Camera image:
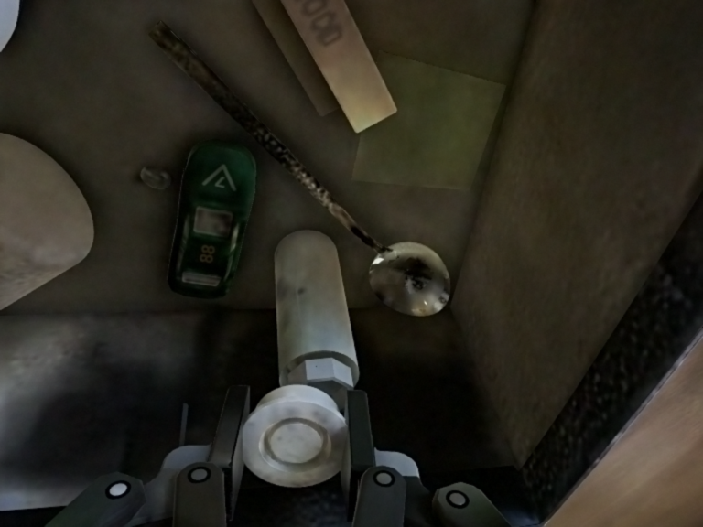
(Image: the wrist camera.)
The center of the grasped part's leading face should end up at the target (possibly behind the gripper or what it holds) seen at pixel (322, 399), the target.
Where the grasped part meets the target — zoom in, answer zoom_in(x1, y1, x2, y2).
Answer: zoom_in(170, 260, 390, 480)
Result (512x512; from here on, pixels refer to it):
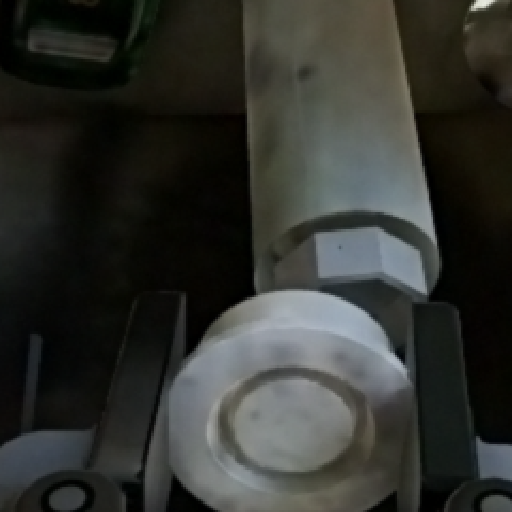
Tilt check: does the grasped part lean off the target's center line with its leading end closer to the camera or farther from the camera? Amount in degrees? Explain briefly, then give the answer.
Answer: If it were straight, the grasped part would be seen about 54° from end-on
It's seen about 41° from end-on
Its rear end leans 54 - 41 = 13° closer to the camera, so its leading end points farther from the camera
Final answer: Farther, 13 deg
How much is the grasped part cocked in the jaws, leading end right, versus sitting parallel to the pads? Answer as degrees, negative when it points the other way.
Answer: 0
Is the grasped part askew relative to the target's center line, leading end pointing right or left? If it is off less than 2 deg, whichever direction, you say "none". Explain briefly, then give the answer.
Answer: Leading end at (295, 370)
10 mm back along its center line: (292, 420)
If it were straight, that would be at (300, 431)
The difference has a component of 6.1 px left
At about 7.5 px/mm, that's 6.1 / 7.5 = 0.8 mm
Its rear end leans asin(0.8 / 10) = 5° that way, so its leading end points right
Final answer: Right
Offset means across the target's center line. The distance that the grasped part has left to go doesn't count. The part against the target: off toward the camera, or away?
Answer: away
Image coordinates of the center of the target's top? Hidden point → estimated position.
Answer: (353, 323)
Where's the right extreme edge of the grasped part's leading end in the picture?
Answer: (396, 364)
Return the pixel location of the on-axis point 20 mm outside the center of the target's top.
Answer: (367, 444)
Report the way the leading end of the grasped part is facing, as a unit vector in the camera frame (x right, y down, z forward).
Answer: [-0.04, -0.43, 0.90]
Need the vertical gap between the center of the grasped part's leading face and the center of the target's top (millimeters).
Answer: 6.0 mm
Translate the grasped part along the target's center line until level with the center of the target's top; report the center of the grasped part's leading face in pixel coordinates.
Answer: (293, 335)
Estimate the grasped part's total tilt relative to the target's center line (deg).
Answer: 14 deg
